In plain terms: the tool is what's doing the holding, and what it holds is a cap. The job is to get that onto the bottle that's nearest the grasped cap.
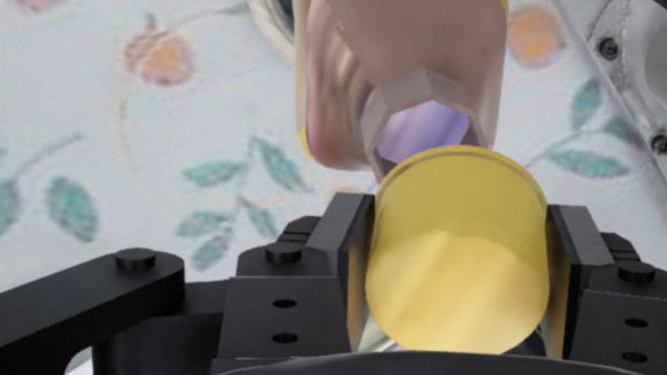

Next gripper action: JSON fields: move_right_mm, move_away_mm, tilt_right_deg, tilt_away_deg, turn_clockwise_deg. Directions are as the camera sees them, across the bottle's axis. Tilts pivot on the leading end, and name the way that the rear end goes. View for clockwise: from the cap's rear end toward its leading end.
{"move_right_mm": -1.7, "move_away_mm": -0.5, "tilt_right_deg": 13, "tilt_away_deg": -7, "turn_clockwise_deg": 0}
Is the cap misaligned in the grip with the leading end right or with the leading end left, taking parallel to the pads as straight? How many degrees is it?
0°
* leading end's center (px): (460, 219)
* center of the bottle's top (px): (428, 154)
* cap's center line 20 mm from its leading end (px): (456, 291)
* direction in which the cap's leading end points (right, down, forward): [0.03, -0.60, 0.80]
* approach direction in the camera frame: [-0.15, -0.44, 0.88]
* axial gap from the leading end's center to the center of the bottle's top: 32.3 mm
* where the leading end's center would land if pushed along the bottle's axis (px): (436, 153)
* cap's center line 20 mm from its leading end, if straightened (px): (478, 273)
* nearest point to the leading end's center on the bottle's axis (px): (450, 220)
